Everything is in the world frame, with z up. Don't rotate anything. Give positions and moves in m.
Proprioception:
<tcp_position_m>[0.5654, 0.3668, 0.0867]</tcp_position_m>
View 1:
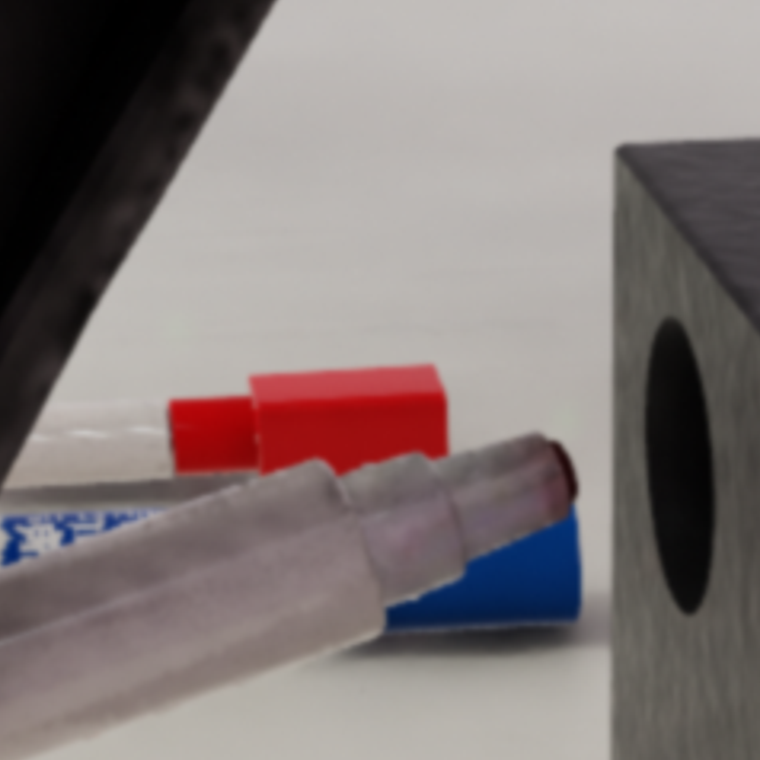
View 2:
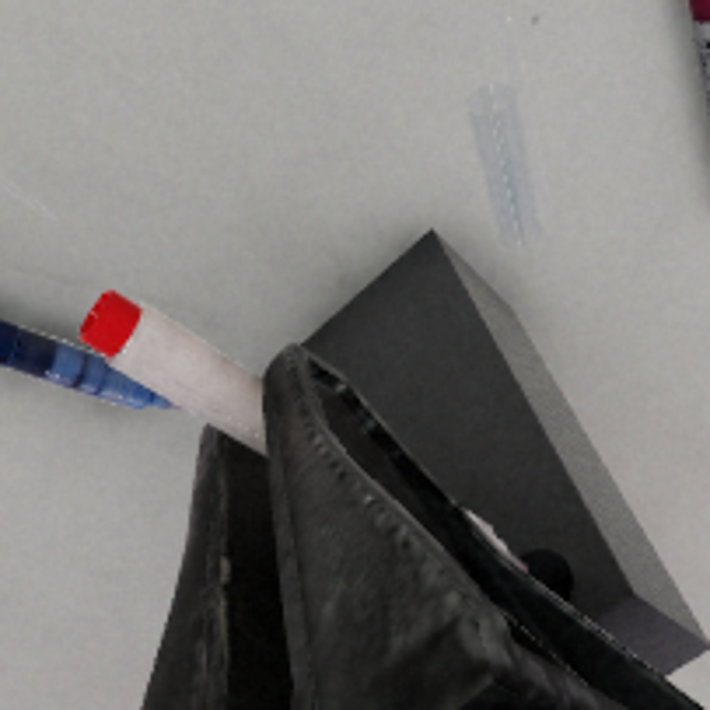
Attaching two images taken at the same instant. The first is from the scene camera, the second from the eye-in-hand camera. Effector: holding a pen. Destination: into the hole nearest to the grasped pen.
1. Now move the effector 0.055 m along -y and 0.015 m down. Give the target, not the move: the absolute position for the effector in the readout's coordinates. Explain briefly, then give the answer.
Now at [0.5654, 0.3668, 0.0867]
Move by [0.0000, -0.0550, -0.0150]
x: 0.5654 + 0.0000 = 0.5654
y: 0.3668 - 0.0550 = 0.3118
z: 0.0867 - 0.0150 = 0.0717
Answer: [0.5654, 0.3118, 0.0717]
